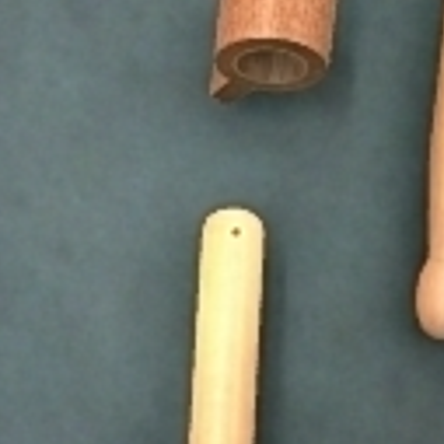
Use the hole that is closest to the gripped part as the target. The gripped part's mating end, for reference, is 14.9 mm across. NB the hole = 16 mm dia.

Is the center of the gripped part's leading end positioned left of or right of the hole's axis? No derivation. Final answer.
Left
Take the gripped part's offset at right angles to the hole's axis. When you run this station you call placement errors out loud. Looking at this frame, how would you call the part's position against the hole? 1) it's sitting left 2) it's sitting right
1
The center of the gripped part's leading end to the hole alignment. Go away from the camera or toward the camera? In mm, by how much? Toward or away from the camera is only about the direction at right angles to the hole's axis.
Toward, 6.1 mm
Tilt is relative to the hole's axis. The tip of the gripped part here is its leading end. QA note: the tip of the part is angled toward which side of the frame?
Left
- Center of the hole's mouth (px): (270, 66)
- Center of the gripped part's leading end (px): (234, 211)
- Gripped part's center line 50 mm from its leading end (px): (222, 415)
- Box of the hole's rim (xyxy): [236, 49, 304, 82]
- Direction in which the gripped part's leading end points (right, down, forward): [0.06, -0.99, 0.08]
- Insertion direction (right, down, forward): [0.11, -0.99, -0.02]
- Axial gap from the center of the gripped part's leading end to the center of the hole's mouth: 32.9 mm
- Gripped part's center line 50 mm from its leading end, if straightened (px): (210, 413)
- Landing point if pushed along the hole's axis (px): (250, 77)
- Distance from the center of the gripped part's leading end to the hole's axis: 7.6 mm
